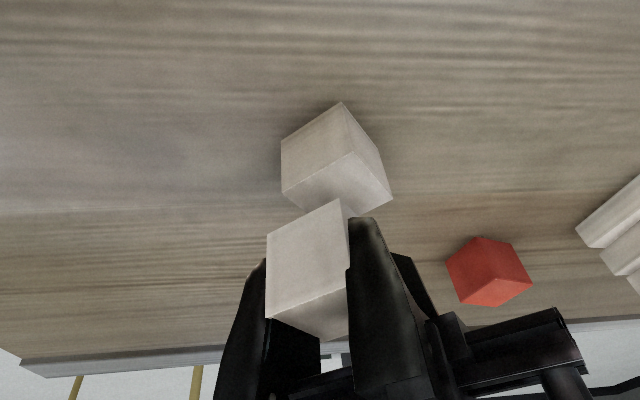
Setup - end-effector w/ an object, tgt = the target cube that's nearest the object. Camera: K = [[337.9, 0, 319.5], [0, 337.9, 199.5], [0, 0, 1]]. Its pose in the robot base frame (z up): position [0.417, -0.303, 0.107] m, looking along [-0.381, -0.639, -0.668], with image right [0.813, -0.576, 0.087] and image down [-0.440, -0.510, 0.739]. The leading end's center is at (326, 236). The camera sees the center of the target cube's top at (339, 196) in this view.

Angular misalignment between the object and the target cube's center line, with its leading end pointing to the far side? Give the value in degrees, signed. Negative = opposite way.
-1
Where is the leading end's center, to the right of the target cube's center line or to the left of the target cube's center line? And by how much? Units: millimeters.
6.5 mm left
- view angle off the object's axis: 55°
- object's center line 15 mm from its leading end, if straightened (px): (330, 275)
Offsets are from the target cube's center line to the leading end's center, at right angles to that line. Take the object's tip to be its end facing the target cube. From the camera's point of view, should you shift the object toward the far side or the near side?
The near side
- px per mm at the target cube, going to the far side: 1.9
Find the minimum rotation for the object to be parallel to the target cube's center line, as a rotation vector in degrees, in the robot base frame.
[0, 0, 0]
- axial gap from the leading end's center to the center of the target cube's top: 11.1 mm
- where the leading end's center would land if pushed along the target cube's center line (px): (323, 211)
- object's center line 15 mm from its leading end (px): (330, 275)
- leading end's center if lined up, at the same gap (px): (343, 221)
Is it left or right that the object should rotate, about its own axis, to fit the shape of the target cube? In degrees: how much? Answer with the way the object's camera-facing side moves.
1° left
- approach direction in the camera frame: [-0.09, -0.74, 0.67]
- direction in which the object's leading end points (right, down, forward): [-0.08, -0.75, 0.66]
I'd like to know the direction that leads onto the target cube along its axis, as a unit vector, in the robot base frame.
[0.00, 0.00, -1.00]
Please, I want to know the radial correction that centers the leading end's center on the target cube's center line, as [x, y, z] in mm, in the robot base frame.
[8.9, 2.9, 0.0]
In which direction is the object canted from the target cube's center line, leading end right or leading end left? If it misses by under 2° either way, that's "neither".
neither
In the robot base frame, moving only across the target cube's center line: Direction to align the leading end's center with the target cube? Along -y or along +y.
+y
